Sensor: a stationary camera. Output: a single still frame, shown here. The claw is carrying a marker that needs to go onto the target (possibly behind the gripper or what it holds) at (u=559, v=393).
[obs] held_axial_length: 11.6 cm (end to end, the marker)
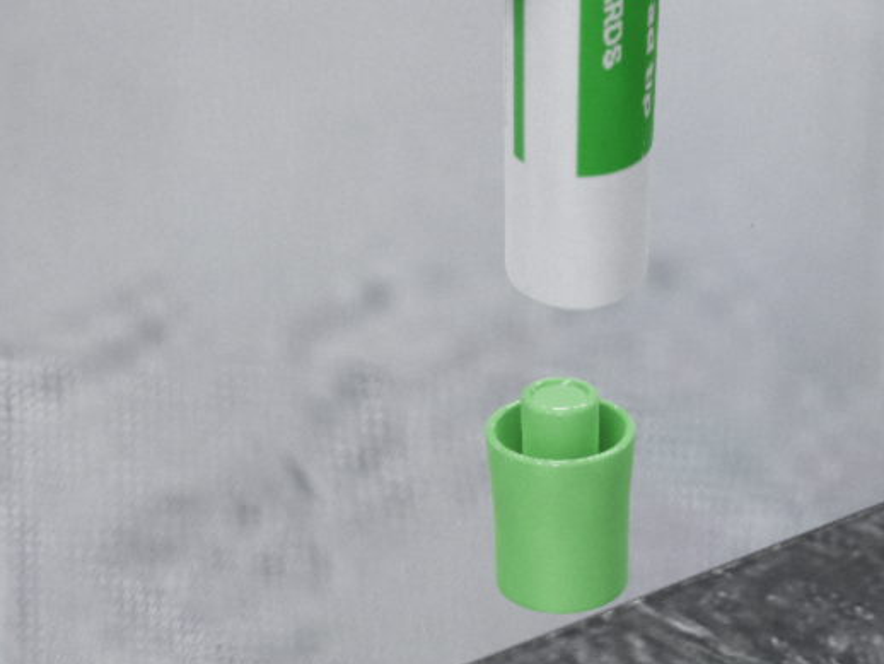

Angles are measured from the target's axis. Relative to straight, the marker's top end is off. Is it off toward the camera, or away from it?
toward
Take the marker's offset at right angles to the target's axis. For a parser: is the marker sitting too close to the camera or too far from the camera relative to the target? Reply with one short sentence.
It is too close to the camera.
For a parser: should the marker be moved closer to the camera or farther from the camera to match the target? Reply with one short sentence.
It should be moved farther from the camera.
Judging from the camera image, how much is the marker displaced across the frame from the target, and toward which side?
2.1 mm toward the right
